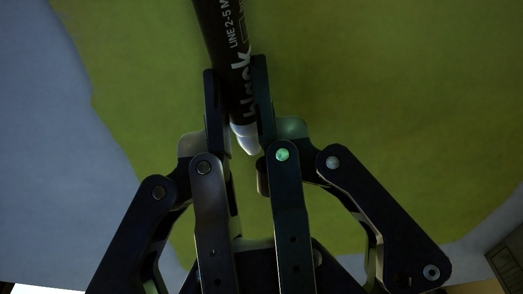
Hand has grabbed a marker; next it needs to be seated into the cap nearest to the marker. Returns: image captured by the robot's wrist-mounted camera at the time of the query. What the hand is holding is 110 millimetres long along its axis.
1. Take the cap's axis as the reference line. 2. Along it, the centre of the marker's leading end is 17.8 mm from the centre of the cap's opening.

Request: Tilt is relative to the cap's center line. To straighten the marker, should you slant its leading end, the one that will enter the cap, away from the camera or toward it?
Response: toward
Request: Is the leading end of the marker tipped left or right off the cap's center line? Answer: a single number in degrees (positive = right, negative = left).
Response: 2
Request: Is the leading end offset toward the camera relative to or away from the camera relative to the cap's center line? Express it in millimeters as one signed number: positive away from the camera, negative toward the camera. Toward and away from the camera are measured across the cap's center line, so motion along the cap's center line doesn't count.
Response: -3
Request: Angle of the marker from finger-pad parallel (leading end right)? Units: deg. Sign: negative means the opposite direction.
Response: 1
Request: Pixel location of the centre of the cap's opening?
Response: (267, 164)
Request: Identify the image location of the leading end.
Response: (253, 150)
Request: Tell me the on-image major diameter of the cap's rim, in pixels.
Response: 23 px
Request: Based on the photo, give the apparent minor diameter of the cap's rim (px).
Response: 18 px
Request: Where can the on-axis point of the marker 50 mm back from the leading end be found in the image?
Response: (236, 77)
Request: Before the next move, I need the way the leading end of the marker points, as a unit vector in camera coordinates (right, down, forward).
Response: [0.13, 0.65, 0.75]
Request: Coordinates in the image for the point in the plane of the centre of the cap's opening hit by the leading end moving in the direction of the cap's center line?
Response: (256, 169)
